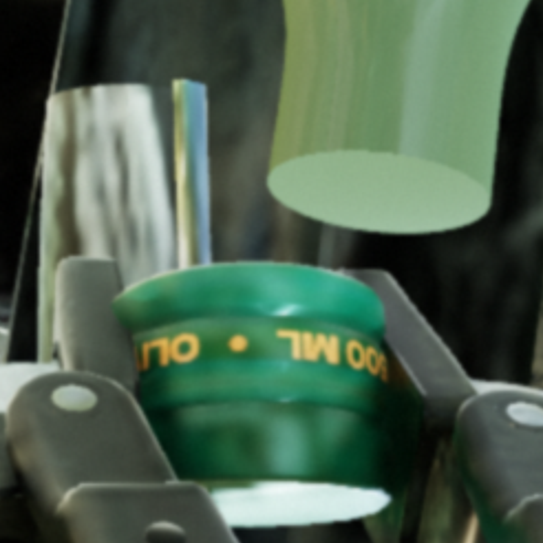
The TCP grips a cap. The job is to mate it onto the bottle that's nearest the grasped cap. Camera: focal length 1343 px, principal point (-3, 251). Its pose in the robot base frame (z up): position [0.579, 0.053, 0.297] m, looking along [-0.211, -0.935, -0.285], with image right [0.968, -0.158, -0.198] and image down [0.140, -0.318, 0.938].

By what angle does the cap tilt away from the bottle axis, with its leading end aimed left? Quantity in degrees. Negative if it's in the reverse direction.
10
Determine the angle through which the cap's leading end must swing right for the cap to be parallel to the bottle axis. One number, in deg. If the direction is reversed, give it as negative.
10
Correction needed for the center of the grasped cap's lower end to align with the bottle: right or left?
right
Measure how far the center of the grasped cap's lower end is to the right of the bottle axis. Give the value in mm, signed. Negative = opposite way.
-13.2
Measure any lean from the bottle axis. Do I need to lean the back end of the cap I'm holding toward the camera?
No.
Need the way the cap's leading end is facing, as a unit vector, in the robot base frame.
[-0.17, -0.03, -0.98]
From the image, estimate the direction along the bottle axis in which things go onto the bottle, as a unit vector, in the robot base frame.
[0.00, 0.00, -1.00]
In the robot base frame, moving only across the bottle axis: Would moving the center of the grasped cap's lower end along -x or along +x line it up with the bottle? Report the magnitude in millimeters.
+x, 13.2 mm
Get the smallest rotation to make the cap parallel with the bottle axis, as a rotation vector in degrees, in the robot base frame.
[2, -10, 0]
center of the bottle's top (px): (376, 194)
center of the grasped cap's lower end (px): (242, 303)
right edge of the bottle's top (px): (490, 208)
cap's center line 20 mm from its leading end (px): (248, 476)
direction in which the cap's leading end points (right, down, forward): [0.03, -0.94, 0.35]
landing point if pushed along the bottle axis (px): (262, 177)
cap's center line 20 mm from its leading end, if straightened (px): (216, 474)
